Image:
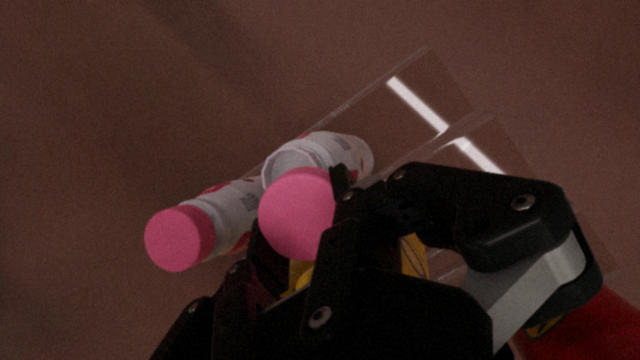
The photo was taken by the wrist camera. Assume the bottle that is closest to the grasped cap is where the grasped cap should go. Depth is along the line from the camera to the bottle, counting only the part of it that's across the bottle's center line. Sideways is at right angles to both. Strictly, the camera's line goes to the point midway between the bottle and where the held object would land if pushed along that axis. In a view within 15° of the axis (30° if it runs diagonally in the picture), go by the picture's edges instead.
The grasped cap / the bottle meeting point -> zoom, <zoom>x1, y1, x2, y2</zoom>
<zoom>160, 80, 390, 310</zoom>
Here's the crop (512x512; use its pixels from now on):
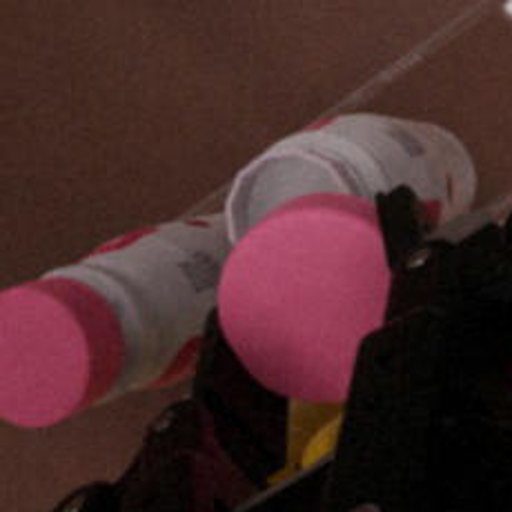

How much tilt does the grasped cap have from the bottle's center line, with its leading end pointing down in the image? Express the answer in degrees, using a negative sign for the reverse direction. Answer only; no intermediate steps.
-8

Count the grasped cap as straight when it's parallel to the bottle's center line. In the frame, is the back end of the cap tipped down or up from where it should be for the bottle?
down

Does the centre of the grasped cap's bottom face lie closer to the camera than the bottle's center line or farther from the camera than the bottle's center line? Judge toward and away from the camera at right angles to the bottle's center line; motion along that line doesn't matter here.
Closer

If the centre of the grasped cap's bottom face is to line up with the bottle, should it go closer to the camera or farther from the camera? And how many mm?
12.7 mm farther

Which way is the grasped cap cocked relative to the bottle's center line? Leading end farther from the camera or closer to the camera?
Farther

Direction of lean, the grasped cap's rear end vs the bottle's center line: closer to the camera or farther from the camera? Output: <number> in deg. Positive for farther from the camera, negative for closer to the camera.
-5

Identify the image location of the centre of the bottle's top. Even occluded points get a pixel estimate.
[288, 216]

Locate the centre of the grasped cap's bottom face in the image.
[329, 284]

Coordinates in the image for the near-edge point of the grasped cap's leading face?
[415, 247]

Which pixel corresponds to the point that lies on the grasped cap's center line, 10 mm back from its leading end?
[322, 296]

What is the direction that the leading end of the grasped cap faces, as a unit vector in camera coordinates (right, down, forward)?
[0.10, -0.18, 0.98]

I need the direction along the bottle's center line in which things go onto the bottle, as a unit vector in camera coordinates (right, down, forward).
[0.23, -0.09, 0.97]

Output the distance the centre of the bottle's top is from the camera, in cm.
21.3 cm

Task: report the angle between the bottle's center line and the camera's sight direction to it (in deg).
18

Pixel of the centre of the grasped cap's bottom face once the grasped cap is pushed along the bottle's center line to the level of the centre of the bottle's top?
[361, 264]

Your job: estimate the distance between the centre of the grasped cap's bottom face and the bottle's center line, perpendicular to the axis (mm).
21.9
